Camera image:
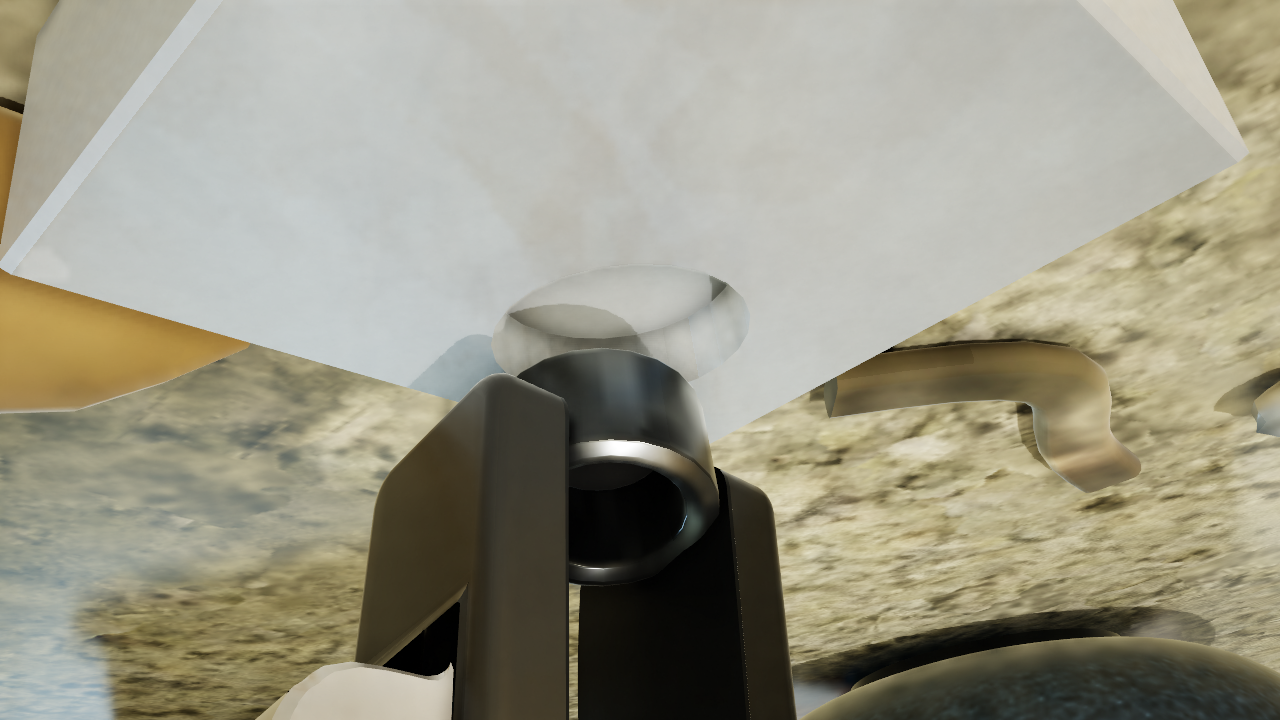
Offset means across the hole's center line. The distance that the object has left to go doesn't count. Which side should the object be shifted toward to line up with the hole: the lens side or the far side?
the lens side
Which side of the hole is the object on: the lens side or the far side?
the far side
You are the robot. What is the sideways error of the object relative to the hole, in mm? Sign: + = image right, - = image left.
-3.4 mm
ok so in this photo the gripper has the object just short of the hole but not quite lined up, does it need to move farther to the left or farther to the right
farther to the right
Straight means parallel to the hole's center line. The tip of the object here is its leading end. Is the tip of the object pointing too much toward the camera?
No
